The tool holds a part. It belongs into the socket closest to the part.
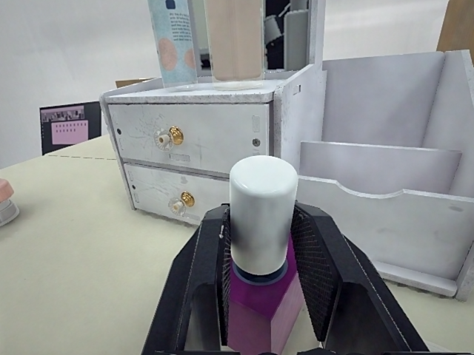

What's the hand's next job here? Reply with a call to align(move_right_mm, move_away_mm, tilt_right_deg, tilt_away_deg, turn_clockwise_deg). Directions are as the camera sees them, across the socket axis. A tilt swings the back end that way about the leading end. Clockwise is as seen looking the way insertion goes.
align(0.4, 12.0, -4, 11, 0)
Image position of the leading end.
(258, 250)
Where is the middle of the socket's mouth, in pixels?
(259, 262)
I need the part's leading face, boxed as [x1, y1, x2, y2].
[231, 229, 286, 275]
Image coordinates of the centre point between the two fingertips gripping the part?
(258, 206)
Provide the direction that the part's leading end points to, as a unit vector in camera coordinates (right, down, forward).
[0.01, 0.81, 0.59]
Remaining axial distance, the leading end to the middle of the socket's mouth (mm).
19.0 mm
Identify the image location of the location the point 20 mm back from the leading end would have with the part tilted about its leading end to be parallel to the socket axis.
(256, 212)
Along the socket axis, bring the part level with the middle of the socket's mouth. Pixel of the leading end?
(259, 281)
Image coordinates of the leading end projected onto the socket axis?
(258, 233)
